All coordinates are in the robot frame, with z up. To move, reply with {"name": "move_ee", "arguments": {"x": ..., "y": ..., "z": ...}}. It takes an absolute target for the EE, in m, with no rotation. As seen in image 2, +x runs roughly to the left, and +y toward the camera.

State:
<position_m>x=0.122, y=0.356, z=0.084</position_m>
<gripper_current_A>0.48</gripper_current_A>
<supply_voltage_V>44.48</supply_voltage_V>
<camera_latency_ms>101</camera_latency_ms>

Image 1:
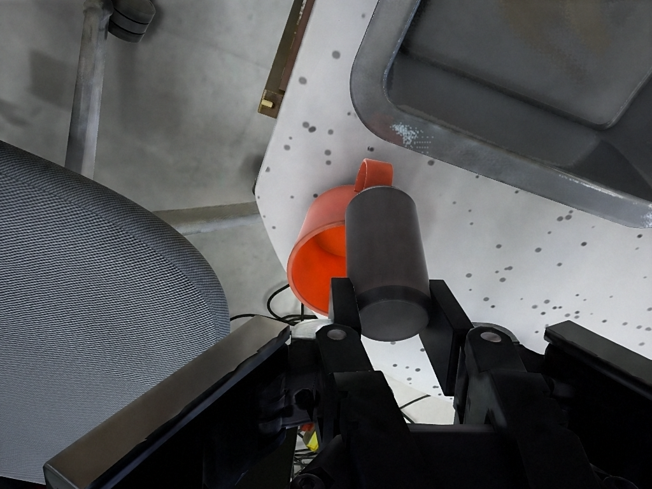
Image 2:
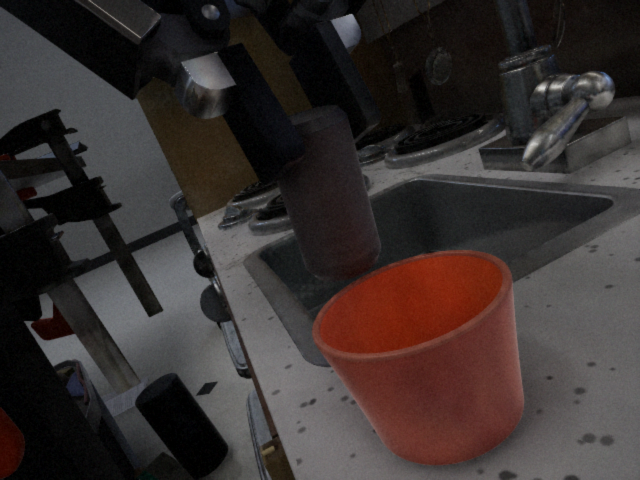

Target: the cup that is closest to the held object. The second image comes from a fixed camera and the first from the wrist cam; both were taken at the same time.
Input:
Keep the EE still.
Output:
{"name": "move_ee", "arguments": {"x": 0.122, "y": 0.356, "z": 0.084}}

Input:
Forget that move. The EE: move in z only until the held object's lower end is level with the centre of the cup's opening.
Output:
{"name": "move_ee", "arguments": {"x": 0.122, "y": 0.356, "z": 0.081}}
